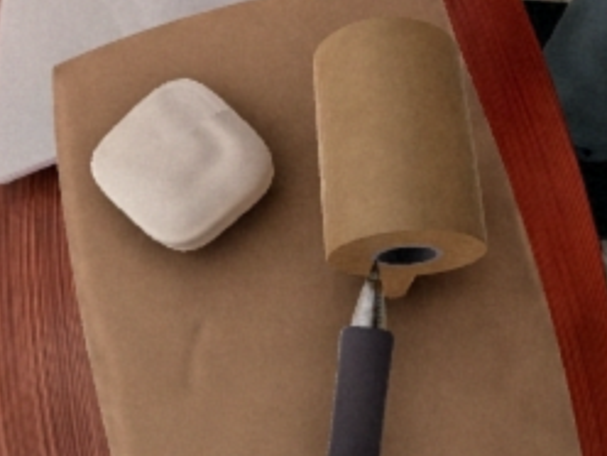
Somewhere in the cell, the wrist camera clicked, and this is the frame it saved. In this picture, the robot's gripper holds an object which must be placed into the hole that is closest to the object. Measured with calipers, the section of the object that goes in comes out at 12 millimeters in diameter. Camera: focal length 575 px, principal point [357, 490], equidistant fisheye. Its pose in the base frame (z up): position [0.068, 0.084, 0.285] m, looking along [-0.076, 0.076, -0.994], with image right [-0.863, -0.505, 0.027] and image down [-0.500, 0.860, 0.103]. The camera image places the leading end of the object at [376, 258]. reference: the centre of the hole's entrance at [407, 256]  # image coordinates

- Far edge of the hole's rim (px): [407, 264]
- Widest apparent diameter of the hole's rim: 60 px
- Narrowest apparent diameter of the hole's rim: 17 px
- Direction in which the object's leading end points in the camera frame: [0.11, -0.98, -0.18]

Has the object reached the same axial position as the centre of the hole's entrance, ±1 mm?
Yes
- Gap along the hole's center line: 0.6 mm
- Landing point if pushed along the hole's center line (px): [376, 256]

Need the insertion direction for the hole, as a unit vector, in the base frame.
[0.57, -0.82, 0.00]

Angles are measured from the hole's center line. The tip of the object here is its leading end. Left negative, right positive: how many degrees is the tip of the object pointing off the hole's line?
11°

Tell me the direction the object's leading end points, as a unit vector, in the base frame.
[0.41, -0.91, 0.08]

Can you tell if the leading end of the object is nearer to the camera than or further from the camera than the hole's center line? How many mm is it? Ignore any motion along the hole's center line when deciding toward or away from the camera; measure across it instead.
Nearer, 1.5 mm

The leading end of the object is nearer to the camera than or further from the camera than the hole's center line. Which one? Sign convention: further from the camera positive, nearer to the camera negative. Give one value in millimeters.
-1.5
